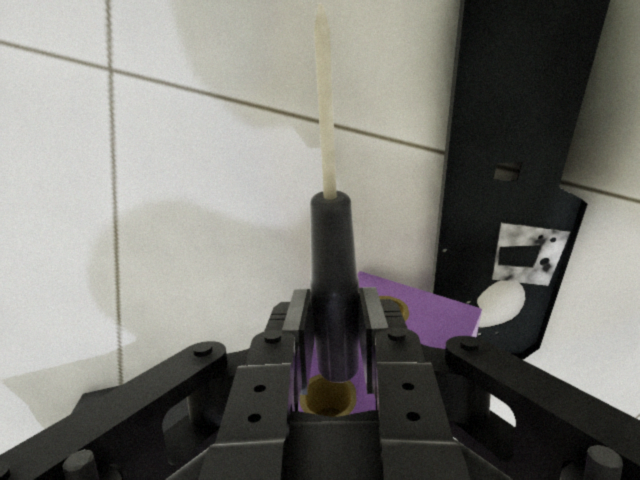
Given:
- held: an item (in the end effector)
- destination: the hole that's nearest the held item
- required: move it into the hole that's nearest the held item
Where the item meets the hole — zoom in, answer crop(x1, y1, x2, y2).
crop(210, 230, 460, 480)
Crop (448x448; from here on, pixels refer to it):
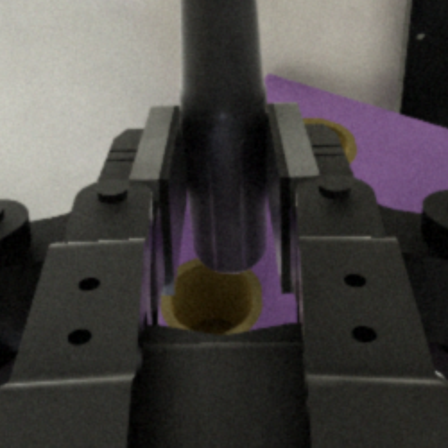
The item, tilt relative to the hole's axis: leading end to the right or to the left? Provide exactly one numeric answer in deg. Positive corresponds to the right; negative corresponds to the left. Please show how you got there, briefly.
Leading end at [230, 250]
50 mm back along its center line: [222, 82]
If it were straight, that would be at [223, 83]
The difference has a component of 1.3 px to the left
At about 4.93 px/mm, that's 1.3 / 4.93 = 0.3 mm
Its rear end leans asin(0.3 / 50) = 0° that way
So: 0
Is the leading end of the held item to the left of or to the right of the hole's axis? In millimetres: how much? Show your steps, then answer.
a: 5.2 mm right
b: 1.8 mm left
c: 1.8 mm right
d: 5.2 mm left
Leading end at [230, 250], hole at [211, 297]
Gap along the axis ≈ 13.8 mm
Pushed straight in, it lands at [231, 287]
Its miss has a component of 21.0 px to the right
Scale that way ≈ 4.03 px/mm
Offset = 21.0 / 4.03 = 5.2 mm
So: a
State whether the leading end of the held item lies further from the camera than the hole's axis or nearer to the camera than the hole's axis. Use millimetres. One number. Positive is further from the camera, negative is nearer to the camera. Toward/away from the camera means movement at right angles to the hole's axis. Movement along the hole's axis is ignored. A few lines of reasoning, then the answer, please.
Leading end at [230, 250], hole at [211, 297]
Gap along the axis ≈ 13.8 mm
Pushed straight in, it lands at [231, 287]
Its miss has a component of 8.7 px further from the camera
Scale that way ≈ 3.44 px/mm
Offset = 8.7 / 3.44 = 2.5 mm
So: 2.5
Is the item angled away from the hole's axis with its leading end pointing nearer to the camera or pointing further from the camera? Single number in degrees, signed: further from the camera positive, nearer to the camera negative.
0
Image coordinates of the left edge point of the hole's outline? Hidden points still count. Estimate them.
[169, 299]
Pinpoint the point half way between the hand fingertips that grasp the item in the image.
[225, 160]
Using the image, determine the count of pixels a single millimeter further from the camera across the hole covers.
3.5
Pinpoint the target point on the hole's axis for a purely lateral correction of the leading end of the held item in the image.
[208, 259]
